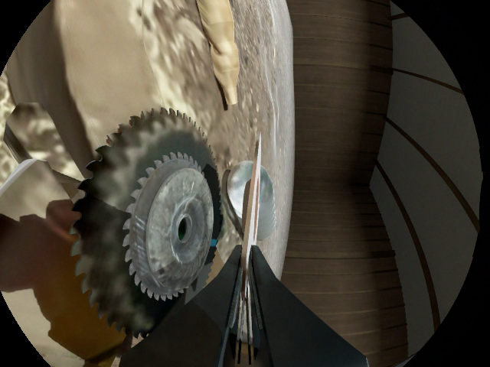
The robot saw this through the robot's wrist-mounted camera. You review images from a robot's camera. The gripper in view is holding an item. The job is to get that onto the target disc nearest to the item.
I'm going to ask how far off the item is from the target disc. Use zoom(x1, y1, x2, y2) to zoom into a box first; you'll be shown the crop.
zoom(80, 70, 330, 320)
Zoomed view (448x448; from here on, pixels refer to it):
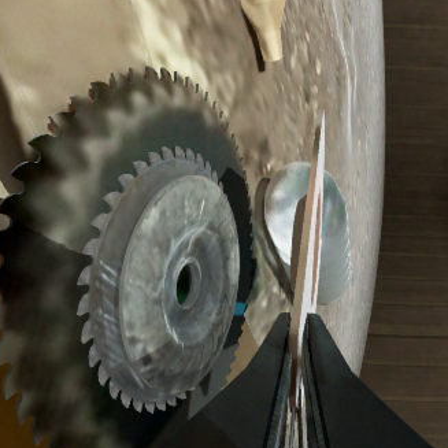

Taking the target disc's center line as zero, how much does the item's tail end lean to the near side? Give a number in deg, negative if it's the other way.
-7

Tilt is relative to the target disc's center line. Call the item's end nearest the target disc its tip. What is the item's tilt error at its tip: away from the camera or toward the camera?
The tip is off by 7° toward the camera.

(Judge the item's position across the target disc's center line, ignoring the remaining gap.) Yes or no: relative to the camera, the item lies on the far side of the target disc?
Yes

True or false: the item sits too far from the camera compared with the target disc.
True
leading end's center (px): [296, 246]
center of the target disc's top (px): [197, 281]
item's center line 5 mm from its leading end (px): [308, 246]
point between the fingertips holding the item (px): [296, 330]
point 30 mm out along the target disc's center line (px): [266, 290]
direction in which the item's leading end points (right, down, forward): [-0.99, -0.06, 0.11]
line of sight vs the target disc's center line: 60 deg
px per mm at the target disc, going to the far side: 1.2
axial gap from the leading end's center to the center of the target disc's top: 37 mm
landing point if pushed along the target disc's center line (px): [216, 239]
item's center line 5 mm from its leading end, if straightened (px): [308, 246]
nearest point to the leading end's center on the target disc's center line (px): [284, 292]
